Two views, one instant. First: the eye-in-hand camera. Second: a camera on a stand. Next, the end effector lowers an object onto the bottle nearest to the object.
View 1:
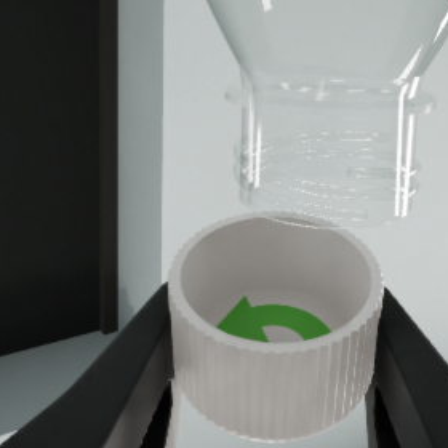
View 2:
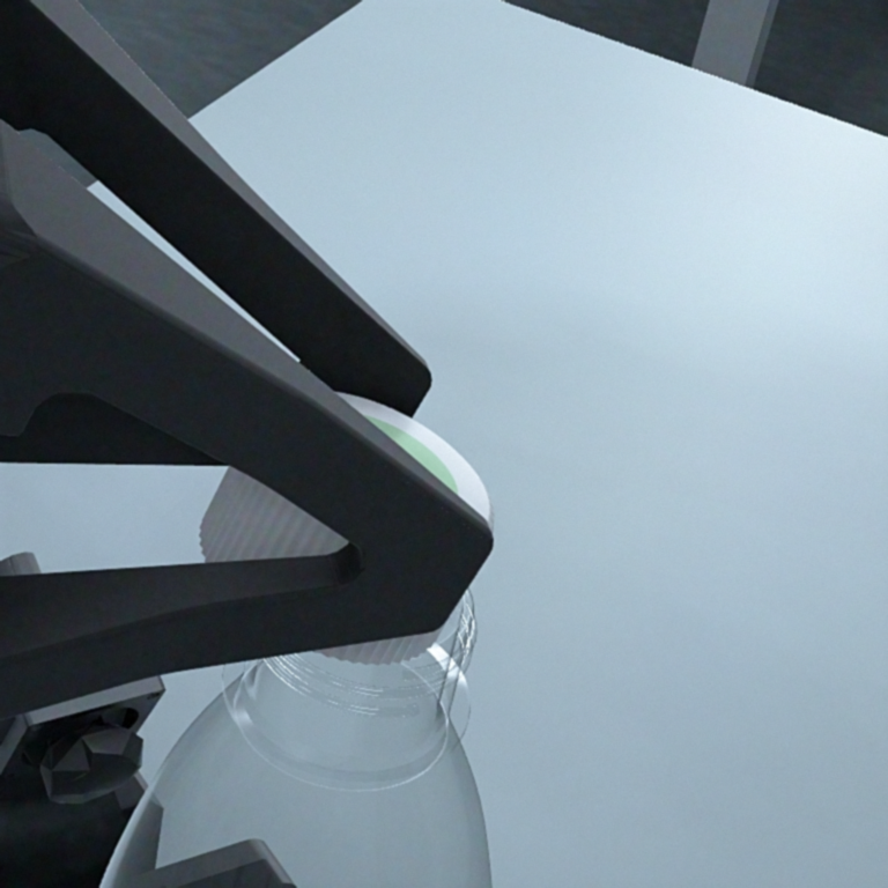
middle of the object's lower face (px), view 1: (276, 271)
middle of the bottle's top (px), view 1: (324, 199)
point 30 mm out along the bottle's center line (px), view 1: (317, 375)
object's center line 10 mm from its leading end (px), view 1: (274, 324)
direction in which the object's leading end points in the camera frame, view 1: [0.02, -0.93, -0.37]
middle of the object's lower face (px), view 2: (322, 574)
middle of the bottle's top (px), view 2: (368, 589)
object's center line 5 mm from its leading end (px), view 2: (338, 543)
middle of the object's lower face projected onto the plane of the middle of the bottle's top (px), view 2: (311, 627)
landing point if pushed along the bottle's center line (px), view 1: (277, 216)

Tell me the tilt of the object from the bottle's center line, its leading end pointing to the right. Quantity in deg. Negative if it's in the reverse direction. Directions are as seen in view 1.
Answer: 0

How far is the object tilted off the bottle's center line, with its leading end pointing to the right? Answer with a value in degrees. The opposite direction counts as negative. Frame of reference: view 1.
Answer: 0

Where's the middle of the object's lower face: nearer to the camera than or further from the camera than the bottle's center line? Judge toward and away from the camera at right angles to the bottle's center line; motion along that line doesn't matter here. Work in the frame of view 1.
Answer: nearer

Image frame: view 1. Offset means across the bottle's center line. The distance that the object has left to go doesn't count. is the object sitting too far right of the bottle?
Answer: no

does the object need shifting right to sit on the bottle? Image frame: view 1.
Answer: yes

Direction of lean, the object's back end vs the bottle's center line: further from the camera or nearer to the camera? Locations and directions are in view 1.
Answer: further
